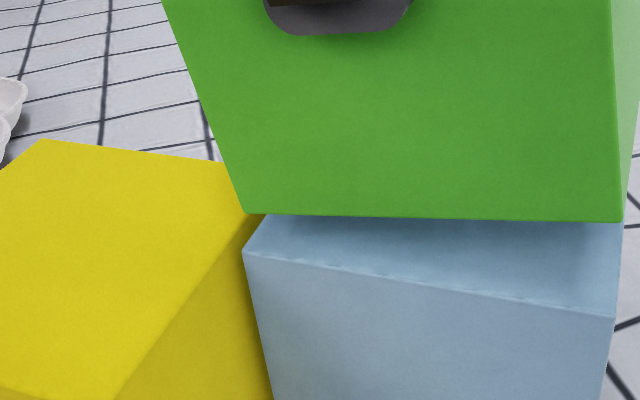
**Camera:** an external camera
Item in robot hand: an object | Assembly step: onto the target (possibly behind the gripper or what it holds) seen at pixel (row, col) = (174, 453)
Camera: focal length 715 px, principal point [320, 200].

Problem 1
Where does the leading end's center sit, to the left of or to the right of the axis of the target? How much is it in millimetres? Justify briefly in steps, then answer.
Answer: Leading end at [458, 120], target at [453, 174]
Gap along the axis ≈ 11.4 mm
Pushed straight on, it lands at [457, 165]
Its miss has a component of 4.3 px right
Scale that way ≈ 4.64 px/mm
Offset = 4.3 / 4.64 = 0.9 mm
=> Right, 0.9 mm

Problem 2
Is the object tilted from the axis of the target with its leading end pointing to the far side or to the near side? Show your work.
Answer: If it were straight, the object would be seen about 60° from end-on
It's seen about 63° from end-on
Its rear end leans 63 - 60 = 3° to the far side, so its leading end points to the near side
=> Near side

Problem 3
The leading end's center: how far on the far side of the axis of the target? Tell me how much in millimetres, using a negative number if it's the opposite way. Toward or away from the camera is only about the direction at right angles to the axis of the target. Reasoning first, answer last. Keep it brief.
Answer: Leading end at [458, 120], target at [453, 174]
Gap along the axis ≈ 11.4 mm
Pushed straight on, it lands at [457, 165]
Its miss has a component of 9.5 px to the far side
Scale that way ≈ 2.55 px/mm
Offset = 9.5 / 2.55 = 3.7 mm
=> 3.7

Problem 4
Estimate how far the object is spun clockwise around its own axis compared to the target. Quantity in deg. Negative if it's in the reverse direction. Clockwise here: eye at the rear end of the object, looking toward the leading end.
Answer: 1

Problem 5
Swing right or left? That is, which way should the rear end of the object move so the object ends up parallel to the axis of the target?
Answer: Right

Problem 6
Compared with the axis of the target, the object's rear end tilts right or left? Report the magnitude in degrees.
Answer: Left, 10°

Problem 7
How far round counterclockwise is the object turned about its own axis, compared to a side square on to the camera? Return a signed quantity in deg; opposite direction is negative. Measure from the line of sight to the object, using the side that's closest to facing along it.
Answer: -19
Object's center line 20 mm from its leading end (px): [442, 31]
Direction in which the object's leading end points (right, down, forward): [0.26, 0.82, 0.51]
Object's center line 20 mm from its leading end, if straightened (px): [459, 31]
